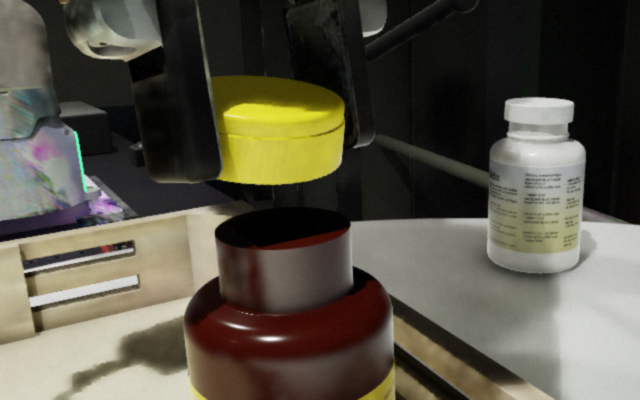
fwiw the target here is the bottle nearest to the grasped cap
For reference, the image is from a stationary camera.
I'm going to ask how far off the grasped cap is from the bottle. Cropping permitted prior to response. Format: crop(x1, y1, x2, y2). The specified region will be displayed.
crop(120, 0, 450, 330)
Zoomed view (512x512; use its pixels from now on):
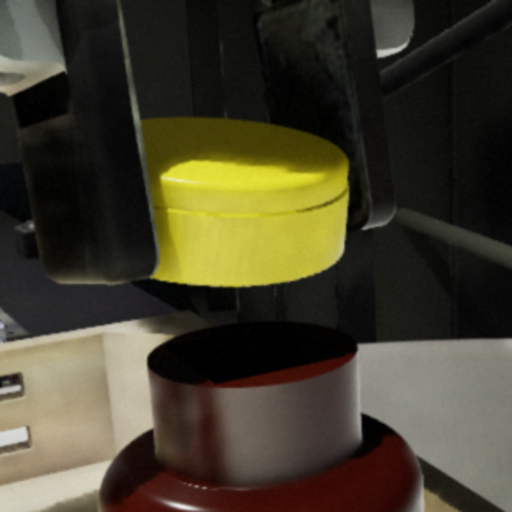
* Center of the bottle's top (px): [252, 351]
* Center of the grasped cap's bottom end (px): [214, 237]
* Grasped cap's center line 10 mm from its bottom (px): [216, 174]
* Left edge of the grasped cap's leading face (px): [81, 231]
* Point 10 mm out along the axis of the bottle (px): [248, 287]
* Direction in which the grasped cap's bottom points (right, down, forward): [-0.08, 0.92, 0.39]
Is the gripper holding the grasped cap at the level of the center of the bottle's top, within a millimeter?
No
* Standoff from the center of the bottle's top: 17 mm
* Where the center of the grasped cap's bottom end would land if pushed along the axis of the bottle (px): [221, 340]
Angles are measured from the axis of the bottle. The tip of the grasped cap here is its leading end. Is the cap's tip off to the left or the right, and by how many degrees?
The left, 7°
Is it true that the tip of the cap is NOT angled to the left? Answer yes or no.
no
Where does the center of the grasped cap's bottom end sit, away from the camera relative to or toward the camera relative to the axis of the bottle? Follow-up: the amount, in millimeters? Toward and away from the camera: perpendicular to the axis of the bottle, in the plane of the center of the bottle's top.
Away, 7 mm
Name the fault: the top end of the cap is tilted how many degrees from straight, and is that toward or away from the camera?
8 degrees toward the camera
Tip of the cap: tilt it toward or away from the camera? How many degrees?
Toward, 8°
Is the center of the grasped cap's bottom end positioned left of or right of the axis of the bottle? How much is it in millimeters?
Left, 5 mm
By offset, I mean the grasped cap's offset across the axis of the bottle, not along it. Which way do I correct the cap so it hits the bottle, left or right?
right
